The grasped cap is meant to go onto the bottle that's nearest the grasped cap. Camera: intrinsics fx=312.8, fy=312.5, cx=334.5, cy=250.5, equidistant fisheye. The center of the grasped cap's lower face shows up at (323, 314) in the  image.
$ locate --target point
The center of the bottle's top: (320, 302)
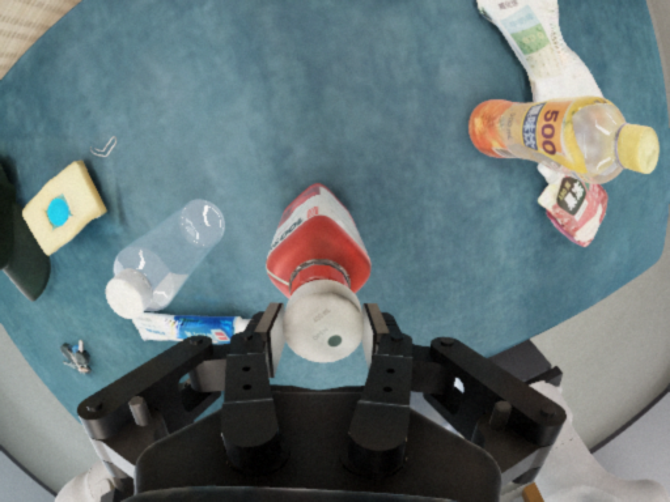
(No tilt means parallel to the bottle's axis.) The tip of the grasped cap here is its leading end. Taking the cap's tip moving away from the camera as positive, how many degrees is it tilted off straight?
8°
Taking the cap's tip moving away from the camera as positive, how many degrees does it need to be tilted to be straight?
-8°
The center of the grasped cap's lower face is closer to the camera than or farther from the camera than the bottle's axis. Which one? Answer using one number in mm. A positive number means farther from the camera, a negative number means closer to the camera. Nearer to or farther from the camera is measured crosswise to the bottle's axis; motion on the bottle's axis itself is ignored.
0
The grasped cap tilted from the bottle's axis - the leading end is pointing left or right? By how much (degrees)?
3° right
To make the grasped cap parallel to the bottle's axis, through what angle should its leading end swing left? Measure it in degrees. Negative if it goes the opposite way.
3
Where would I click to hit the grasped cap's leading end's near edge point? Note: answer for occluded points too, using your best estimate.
(322, 278)
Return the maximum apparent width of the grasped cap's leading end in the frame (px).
75
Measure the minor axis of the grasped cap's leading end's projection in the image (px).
67
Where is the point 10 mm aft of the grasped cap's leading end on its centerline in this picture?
(323, 323)
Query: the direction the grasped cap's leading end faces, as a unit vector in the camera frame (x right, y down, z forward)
[-0.01, -0.26, 0.97]
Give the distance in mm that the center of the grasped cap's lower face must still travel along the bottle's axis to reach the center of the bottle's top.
11 mm
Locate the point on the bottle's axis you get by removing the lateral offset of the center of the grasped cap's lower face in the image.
(320, 313)
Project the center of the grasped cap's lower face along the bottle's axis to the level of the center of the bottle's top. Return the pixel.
(323, 303)
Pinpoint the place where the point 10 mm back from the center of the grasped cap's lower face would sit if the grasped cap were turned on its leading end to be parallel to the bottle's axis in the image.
(324, 325)
